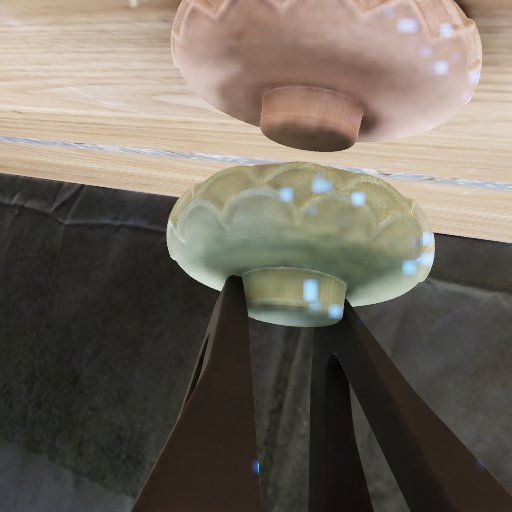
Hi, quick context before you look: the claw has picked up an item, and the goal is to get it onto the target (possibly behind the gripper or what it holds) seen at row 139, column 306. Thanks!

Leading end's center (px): (298, 221)
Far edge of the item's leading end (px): (293, 260)
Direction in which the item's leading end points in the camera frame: [0.11, -0.93, 0.34]
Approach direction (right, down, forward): [0.17, -0.99, -0.01]
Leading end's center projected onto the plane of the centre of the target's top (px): (312, 142)
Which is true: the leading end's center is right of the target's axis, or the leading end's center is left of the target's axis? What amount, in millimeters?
Right, 1.6 mm
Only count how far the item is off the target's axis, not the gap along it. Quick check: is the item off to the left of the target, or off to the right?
It's off to the right.
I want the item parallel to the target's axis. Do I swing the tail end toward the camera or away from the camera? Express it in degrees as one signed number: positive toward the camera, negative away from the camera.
-20.0
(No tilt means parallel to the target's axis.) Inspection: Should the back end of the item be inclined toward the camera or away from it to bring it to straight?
The back end should be inclined 20.0° away from the camera.
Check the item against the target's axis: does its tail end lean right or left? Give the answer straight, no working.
Right
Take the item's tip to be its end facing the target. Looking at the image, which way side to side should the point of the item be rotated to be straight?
Right
